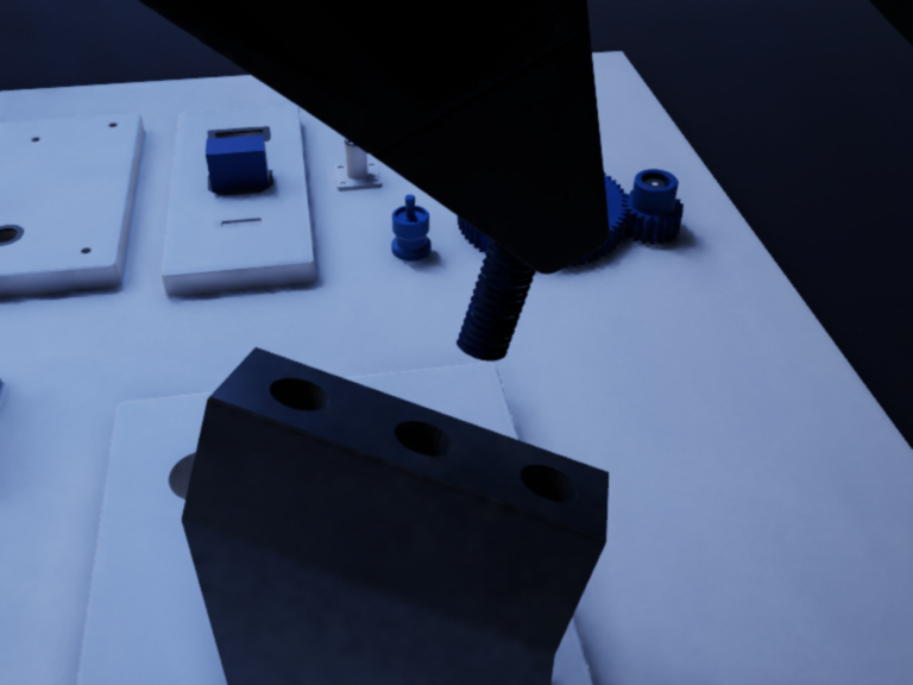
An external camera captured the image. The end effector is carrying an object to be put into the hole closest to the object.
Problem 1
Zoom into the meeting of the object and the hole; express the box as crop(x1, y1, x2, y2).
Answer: crop(290, 200, 660, 570)
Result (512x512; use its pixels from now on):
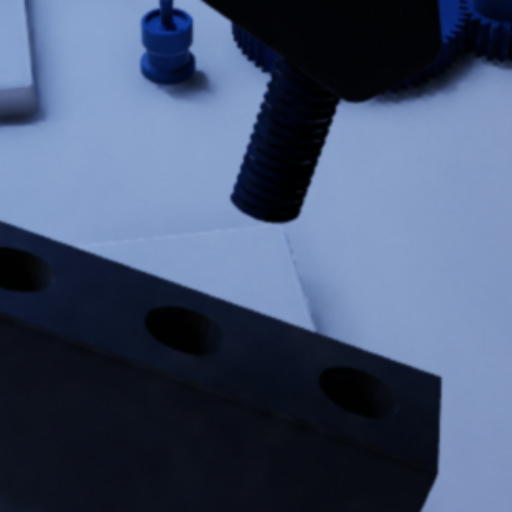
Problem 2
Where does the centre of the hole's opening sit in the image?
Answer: (185, 330)
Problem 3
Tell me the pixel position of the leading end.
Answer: (264, 205)
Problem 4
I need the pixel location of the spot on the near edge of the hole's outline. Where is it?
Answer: (177, 351)
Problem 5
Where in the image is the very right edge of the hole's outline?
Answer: (225, 343)
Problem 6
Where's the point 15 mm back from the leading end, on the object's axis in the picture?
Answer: (304, 87)
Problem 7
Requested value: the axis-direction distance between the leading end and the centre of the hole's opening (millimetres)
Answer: 19 mm
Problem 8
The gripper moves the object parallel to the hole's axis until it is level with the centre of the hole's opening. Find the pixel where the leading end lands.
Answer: (215, 346)
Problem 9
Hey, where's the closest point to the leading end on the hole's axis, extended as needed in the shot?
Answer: (232, 189)
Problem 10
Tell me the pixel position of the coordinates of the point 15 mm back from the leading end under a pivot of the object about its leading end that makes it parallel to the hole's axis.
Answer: (306, 86)
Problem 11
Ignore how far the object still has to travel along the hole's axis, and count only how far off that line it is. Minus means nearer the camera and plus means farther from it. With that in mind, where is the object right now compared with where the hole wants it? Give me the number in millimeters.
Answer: -1 mm
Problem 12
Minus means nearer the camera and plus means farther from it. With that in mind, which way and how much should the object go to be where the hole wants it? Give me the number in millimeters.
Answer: +1 mm
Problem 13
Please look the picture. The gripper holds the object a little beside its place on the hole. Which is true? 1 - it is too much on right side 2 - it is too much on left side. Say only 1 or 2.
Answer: 1
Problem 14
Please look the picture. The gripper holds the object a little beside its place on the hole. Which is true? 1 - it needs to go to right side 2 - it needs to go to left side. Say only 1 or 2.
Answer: 2
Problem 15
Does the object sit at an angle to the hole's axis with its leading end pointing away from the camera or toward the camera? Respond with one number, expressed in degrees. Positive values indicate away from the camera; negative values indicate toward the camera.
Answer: 3
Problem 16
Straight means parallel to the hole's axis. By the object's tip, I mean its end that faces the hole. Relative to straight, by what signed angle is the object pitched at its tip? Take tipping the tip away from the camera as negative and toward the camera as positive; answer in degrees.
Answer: -3°
